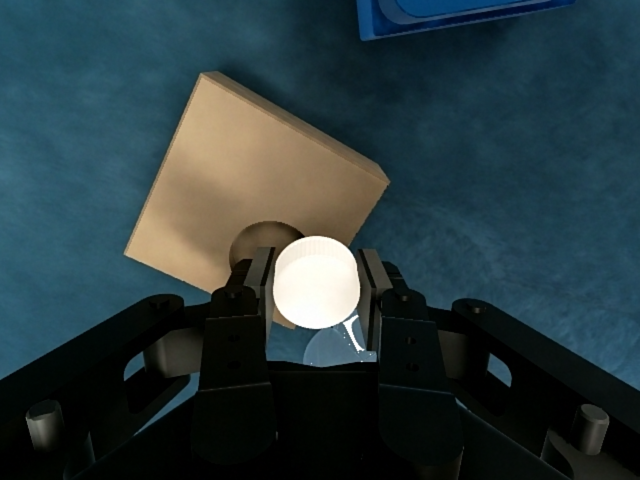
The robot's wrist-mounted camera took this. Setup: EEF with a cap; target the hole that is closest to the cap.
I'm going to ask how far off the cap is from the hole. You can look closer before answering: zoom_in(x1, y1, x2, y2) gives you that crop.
zoom_in(170, 140, 430, 400)
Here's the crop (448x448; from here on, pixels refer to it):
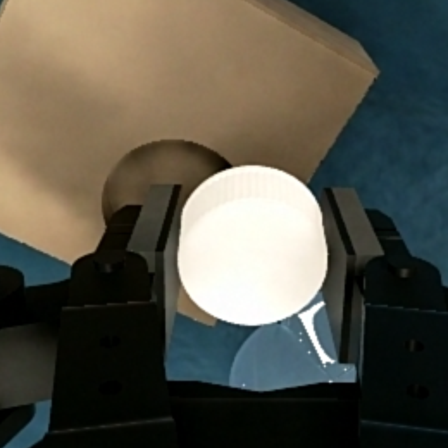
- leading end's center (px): (251, 229)
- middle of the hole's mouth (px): (174, 207)
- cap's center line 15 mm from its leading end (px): (253, 267)
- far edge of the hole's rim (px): (172, 269)
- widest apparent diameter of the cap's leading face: 143 px
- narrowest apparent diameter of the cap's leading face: 123 px
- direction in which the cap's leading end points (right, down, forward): [-0.03, -0.44, 0.90]
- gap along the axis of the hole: 6.3 mm
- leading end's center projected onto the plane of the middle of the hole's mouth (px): (250, 216)

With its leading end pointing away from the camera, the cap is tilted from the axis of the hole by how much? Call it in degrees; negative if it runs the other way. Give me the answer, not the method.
-2

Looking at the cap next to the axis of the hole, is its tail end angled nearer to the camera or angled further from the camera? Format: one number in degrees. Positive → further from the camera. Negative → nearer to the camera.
2

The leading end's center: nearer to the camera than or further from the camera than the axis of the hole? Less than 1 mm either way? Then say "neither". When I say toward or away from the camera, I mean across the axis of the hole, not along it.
further

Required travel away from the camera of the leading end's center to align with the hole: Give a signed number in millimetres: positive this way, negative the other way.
-1.5
